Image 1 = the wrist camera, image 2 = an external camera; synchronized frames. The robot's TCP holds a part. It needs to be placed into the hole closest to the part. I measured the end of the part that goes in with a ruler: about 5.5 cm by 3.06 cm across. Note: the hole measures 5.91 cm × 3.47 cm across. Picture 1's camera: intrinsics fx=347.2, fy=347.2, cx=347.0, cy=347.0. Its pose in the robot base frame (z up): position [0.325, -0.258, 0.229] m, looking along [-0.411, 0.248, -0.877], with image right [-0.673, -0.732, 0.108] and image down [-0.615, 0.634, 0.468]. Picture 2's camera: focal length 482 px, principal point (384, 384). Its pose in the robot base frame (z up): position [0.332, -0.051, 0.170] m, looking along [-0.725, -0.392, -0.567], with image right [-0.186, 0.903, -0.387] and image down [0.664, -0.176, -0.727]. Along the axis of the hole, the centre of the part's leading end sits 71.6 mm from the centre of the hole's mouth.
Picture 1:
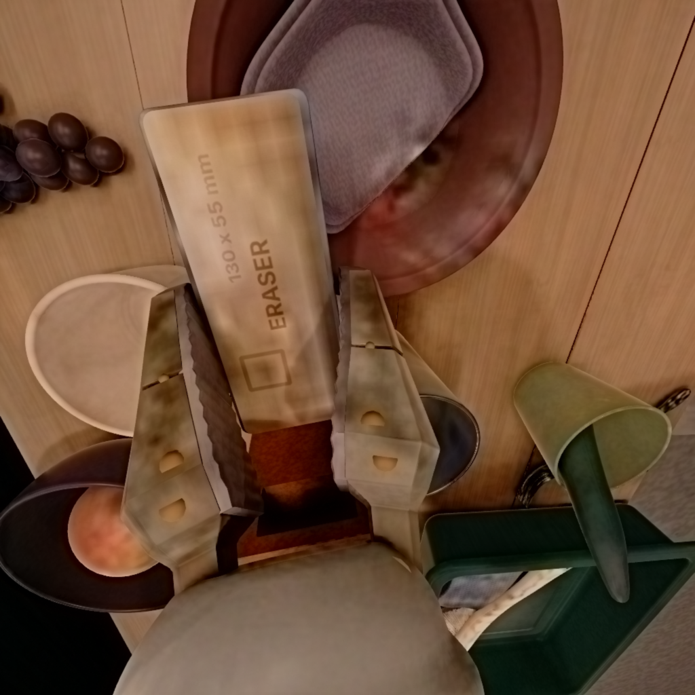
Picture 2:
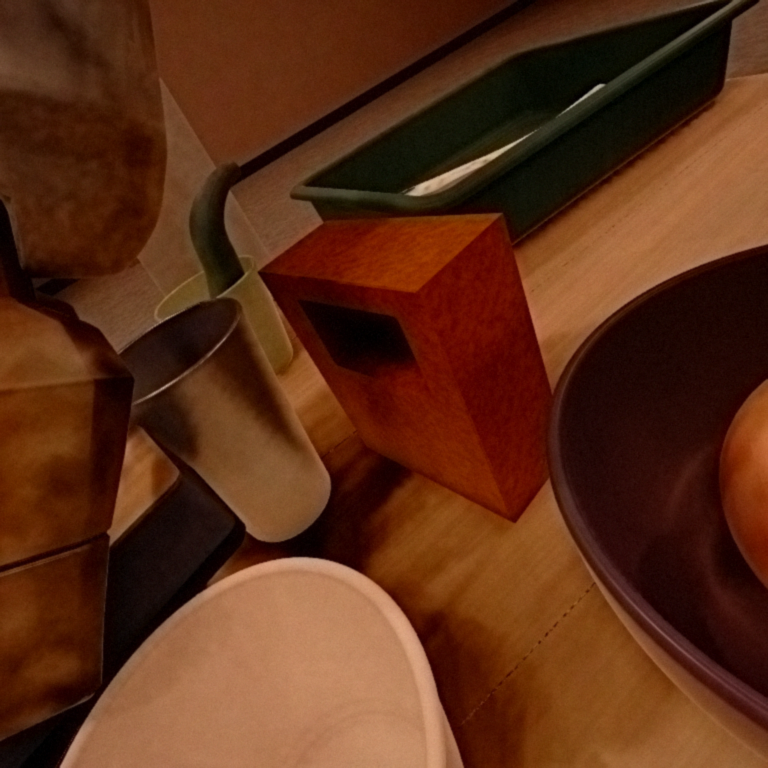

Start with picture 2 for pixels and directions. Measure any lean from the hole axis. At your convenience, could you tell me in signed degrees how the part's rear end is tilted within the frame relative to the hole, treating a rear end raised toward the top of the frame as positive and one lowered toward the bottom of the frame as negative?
-4.0°

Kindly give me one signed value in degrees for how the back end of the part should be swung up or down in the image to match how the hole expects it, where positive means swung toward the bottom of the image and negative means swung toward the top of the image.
-4.0°

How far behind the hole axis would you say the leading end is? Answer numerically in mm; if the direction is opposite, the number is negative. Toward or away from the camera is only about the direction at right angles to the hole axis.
9.4

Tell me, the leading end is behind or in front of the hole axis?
behind

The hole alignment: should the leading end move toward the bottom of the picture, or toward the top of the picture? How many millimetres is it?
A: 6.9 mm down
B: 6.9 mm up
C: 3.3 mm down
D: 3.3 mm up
A

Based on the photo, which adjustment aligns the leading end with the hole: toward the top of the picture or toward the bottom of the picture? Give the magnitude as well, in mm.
6.9 mm down

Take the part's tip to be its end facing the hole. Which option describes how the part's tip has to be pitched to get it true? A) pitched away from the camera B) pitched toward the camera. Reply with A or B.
A

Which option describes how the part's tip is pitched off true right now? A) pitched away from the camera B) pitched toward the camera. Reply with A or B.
B

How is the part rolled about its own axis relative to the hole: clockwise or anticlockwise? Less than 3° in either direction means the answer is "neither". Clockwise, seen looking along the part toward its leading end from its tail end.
neither

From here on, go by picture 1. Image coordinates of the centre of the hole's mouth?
(306, 501)

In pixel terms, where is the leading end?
(300, 408)

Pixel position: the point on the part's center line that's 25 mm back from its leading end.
(290, 365)

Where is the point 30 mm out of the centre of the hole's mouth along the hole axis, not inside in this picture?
(296, 467)

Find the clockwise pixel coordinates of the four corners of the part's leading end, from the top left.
(253, 402), (347, 384), (355, 414), (245, 436)

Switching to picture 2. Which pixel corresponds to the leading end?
(189, 471)

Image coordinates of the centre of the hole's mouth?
(360, 345)

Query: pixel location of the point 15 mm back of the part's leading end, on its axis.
(154, 507)

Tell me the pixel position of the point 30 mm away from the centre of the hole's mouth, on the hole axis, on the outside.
(301, 398)

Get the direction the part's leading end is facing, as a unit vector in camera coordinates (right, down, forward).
[0.63, -0.71, 0.32]

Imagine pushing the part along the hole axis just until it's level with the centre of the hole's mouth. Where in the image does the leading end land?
(341, 338)

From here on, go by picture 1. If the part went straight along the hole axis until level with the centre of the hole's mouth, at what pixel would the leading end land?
(325, 499)

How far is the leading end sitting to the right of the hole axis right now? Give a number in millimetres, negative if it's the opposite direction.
11.2

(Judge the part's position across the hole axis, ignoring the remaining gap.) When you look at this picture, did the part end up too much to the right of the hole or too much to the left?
right

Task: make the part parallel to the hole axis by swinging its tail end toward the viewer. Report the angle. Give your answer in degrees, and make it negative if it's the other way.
4.8

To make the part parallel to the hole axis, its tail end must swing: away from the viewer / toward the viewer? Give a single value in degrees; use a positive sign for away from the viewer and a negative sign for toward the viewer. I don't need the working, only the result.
-4.8
